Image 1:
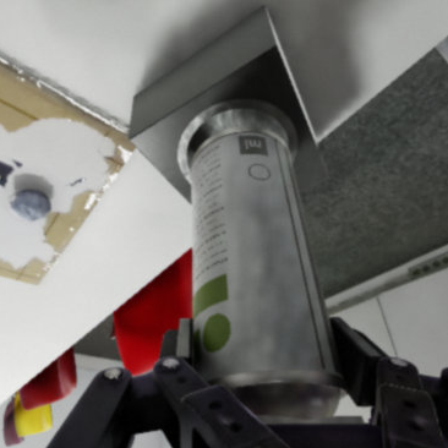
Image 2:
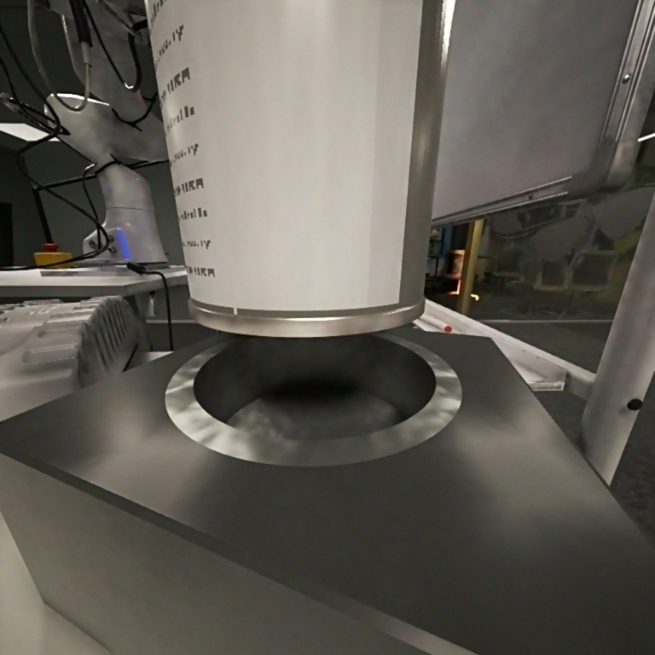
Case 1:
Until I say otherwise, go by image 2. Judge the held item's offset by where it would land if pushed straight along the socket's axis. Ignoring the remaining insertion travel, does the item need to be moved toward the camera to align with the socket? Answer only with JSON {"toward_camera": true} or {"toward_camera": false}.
{"toward_camera": true}

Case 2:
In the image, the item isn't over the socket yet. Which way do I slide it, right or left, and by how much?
Right, 2 mm

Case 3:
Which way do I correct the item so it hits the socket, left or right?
right
